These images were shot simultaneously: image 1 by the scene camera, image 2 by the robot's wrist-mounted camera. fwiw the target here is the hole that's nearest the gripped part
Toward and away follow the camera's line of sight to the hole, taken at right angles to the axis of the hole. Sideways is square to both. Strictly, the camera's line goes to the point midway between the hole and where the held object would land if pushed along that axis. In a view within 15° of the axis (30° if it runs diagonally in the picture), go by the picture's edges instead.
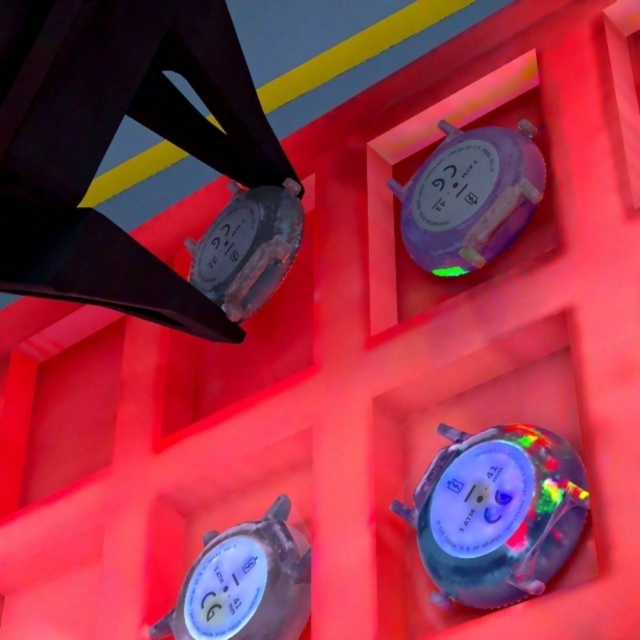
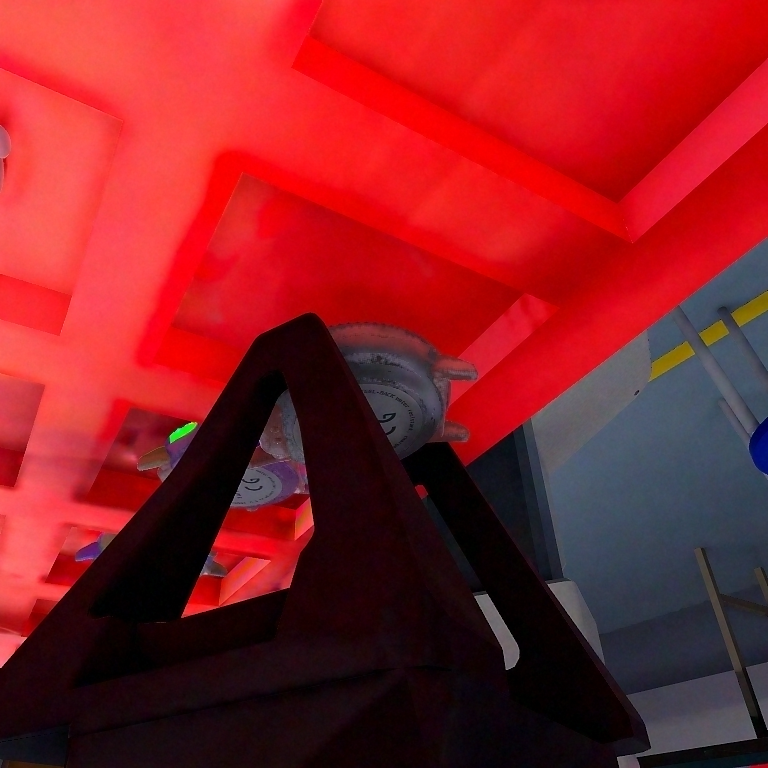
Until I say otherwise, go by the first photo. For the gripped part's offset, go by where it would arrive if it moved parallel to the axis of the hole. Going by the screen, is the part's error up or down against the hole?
The error is up on the screen.
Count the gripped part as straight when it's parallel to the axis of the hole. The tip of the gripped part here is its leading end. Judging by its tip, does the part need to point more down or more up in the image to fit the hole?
down
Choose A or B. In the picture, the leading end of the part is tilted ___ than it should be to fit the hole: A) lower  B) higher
B
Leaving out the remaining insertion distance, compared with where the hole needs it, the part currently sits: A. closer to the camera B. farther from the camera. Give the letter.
A
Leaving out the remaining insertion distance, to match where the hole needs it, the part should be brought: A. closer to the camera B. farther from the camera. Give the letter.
B
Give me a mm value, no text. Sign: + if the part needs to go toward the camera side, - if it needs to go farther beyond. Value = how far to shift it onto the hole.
-2.0
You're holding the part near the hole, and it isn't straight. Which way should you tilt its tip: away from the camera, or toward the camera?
away
